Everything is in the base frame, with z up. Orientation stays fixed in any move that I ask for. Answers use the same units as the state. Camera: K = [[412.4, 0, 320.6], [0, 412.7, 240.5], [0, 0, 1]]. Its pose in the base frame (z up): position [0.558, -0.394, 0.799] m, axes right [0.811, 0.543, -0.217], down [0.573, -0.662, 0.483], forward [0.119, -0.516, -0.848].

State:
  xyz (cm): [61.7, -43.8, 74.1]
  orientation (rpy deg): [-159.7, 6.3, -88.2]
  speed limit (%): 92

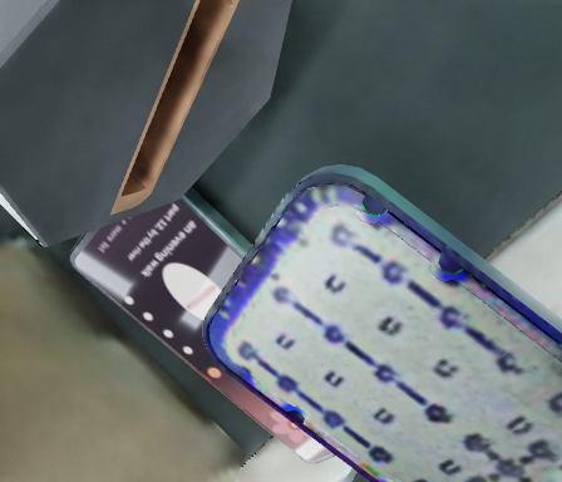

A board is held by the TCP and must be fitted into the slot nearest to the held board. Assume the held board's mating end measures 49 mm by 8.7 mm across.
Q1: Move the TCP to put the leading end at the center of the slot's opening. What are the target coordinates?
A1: [58.7, -43.4, 72.0]
